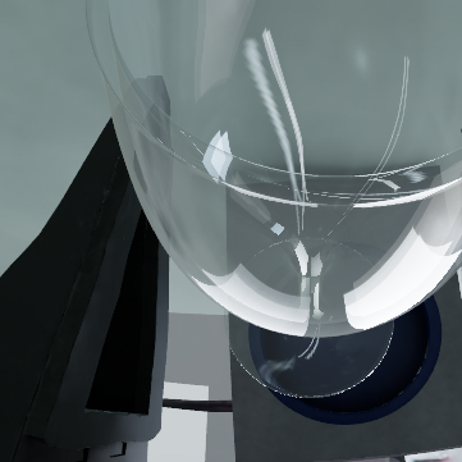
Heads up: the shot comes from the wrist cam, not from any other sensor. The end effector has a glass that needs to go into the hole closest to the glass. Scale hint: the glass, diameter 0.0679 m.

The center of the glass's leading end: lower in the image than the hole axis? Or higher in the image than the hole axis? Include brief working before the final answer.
Leading end at (309, 317), hole at (344, 331)
Gap along the axis ≈ 4.0 mm
Pushed straight in, it lands at (310, 318)
Its miss has a component of 13.5 px up in the image
Scale that way ≈ 2.34 px/mm
Offset = 13.5 / 2.34 = 5.8 mm
=> Higher
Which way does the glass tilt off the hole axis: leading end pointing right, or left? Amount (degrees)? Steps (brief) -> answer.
Leading end at (309, 317)
50 mm back along its center line: (311, 294)
If it were straight, that would be at (295, 296)
The difference has a component of 15.5 px right
At about 3.04 px/mm, that's 15.5 / 3.04 = 5.1 mm
Its back end leans asin(5.1 / 50) = 6° that way, so its leading end points left
=> 6 degrees left
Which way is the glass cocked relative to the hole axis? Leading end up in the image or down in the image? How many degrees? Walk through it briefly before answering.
Leading end at (309, 317)
50 mm back along its center line: (311, 294)
If it were straight, that would be at (295, 296)
The difference has a component of 2.4 px up in the image
At about 2.89 px/mm, that's 2.4 / 2.89 = 0.8 mm
Its back end leans asin(0.8 / 50) = 1° that way, so its leading end points down in the image
=> 1 degree down
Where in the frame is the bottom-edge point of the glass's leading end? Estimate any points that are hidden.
(308, 398)
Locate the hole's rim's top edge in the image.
(344, 252)
